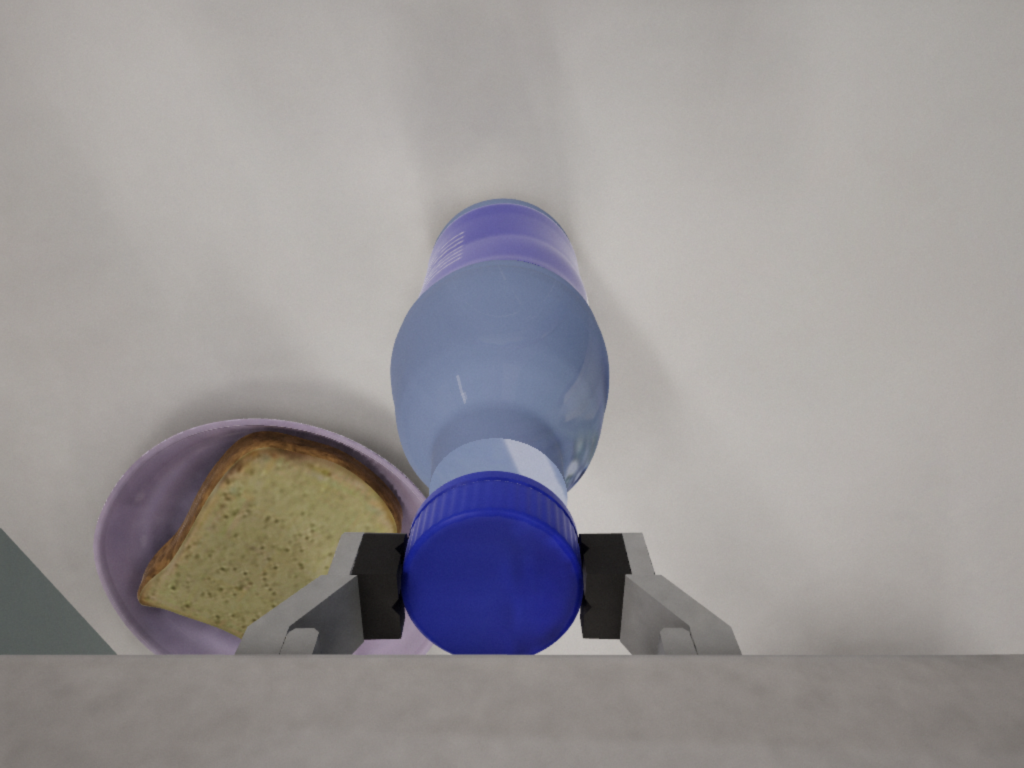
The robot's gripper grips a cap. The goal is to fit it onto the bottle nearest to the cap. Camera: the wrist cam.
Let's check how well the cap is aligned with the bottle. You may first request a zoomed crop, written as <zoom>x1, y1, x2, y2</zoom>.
<zoom>330, 340, 640, 650</zoom>
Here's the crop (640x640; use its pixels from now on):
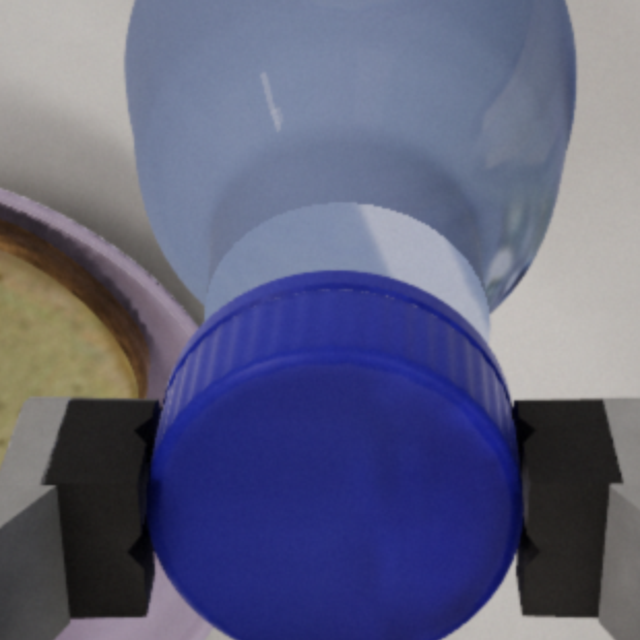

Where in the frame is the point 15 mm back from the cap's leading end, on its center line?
(333, 502)

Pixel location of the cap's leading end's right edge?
(513, 429)

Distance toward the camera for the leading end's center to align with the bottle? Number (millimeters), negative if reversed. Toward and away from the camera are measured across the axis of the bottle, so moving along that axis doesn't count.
6.6

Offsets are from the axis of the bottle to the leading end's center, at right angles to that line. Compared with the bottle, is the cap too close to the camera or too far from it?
Too far

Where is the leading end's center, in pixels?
(338, 426)

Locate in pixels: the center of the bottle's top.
(348, 326)

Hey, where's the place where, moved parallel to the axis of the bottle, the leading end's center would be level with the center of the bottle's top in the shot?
(338, 371)

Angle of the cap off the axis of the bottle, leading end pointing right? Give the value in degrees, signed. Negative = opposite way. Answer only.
1

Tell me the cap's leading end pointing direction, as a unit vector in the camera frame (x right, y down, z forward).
[0.00, -0.32, 0.95]

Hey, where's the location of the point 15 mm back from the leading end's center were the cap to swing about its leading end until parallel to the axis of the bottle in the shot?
(336, 514)

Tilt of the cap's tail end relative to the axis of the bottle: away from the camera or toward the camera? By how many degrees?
Toward, 6 degrees

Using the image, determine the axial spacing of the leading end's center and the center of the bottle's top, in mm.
10.7 mm

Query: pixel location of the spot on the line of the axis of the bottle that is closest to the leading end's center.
(348, 379)

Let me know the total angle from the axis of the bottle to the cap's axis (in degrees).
6 degrees
